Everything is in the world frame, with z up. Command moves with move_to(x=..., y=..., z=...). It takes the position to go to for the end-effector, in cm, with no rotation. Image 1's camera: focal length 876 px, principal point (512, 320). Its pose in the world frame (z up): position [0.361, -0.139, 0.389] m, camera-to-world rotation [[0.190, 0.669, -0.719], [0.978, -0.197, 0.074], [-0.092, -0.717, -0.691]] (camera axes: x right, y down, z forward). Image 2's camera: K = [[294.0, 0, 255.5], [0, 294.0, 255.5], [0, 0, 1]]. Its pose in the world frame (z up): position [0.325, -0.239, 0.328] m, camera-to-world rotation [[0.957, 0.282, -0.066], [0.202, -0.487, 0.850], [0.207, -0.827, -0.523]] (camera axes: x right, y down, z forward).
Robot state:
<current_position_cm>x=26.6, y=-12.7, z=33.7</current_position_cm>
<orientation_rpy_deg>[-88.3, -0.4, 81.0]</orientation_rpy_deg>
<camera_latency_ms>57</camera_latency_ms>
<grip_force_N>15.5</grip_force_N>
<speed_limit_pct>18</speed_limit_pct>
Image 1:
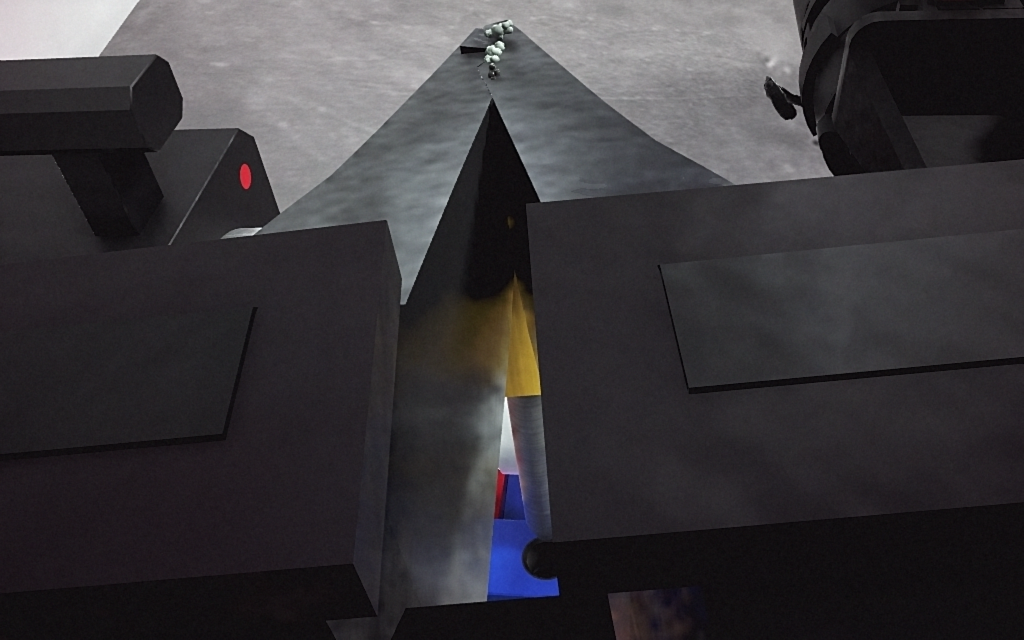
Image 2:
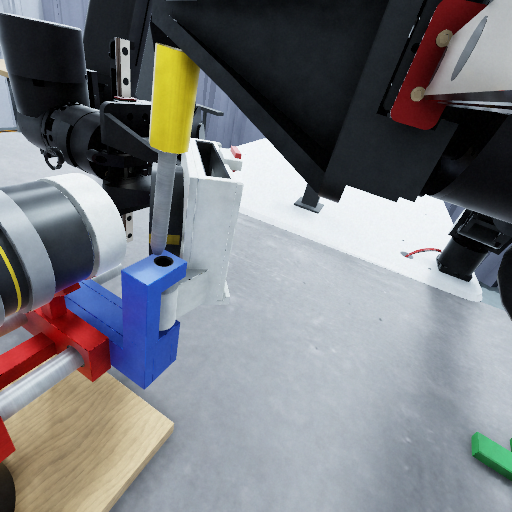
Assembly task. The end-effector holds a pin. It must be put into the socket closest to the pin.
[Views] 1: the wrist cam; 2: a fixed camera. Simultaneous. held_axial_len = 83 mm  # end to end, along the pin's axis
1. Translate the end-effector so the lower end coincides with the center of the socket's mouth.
move_to(x=27.0, y=-12.8, z=33.4)
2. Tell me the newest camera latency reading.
57 ms
